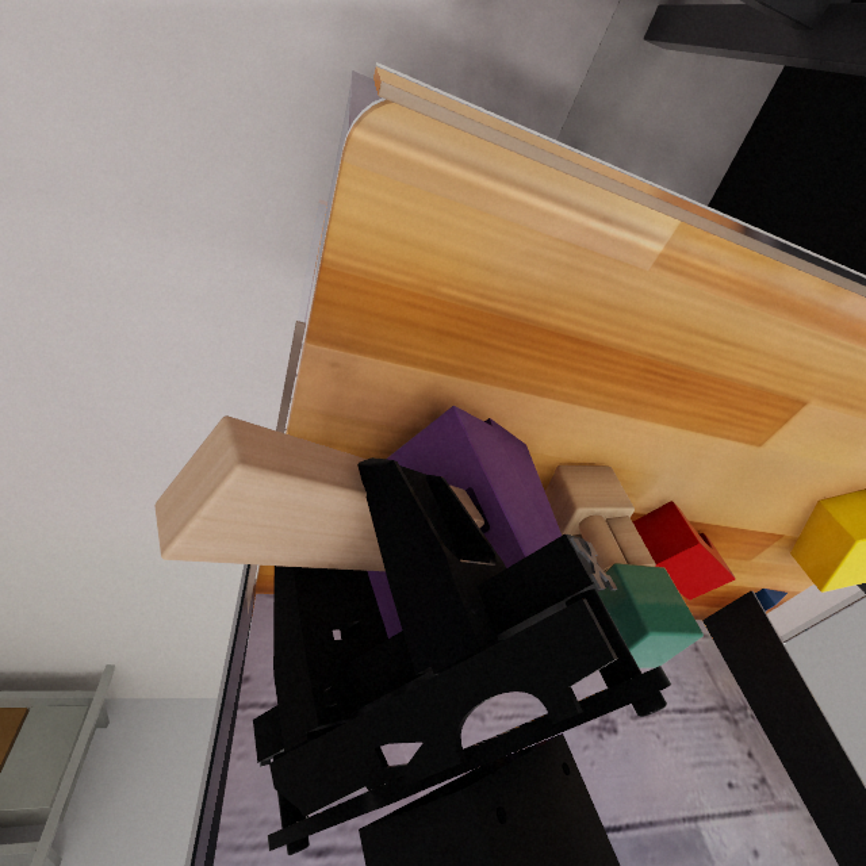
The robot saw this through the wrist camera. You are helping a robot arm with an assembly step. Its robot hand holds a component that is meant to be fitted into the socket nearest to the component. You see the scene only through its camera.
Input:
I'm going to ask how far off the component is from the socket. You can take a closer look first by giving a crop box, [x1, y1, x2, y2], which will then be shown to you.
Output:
[150, 290, 550, 690]
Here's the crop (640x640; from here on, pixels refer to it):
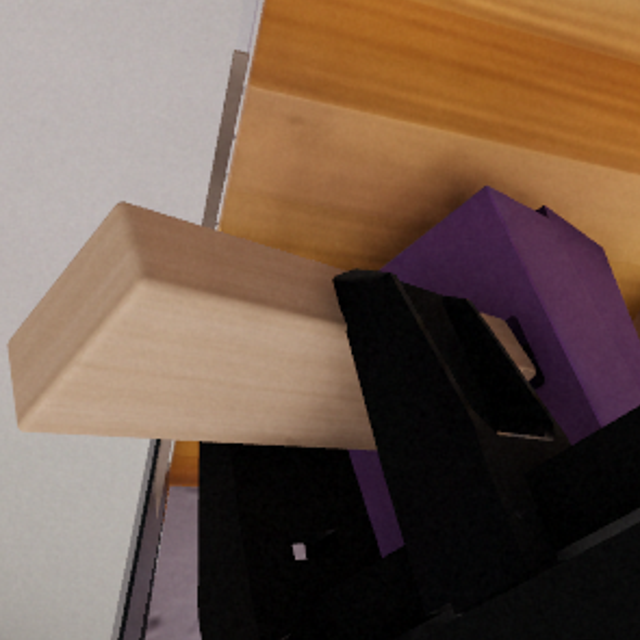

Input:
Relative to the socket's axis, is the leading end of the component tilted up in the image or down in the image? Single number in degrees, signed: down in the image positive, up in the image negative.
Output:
0

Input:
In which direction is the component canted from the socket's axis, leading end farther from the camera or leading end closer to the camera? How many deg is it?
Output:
0°

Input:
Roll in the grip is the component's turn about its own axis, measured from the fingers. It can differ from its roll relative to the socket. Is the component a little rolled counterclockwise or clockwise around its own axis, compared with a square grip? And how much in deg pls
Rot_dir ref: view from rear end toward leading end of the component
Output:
8° counterclockwise

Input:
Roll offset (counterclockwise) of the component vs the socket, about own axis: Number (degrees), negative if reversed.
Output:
+9

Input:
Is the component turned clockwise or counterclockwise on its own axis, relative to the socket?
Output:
counterclockwise
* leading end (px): [475, 386]
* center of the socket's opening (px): [476, 382]
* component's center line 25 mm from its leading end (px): [400, 373]
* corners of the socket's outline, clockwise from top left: [414, 383], [515, 313], [546, 382], [438, 451]
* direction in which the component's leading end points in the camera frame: [0.59, 0.26, 0.76]
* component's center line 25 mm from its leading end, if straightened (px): [400, 374]
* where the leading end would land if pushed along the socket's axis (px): [476, 387]
